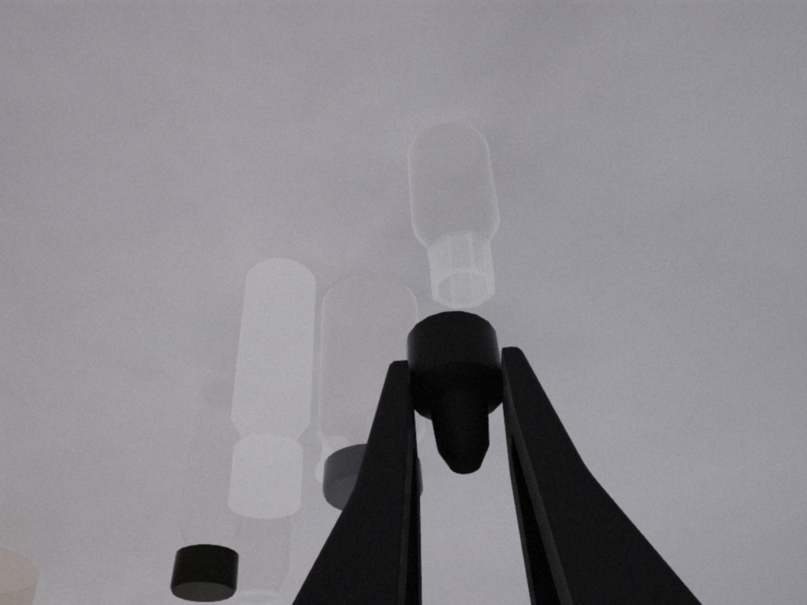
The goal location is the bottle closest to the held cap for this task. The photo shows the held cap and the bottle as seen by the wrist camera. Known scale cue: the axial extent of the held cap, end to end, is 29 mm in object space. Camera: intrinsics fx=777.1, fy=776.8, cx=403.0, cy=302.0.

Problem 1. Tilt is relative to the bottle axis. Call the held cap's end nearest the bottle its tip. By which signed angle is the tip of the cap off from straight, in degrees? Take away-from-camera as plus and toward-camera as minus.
+8.2°
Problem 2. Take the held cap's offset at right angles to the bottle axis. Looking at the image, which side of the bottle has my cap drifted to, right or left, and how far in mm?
Left, 3.5 mm
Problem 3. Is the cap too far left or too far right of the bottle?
left
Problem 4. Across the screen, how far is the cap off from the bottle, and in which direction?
3.5 mm to the left
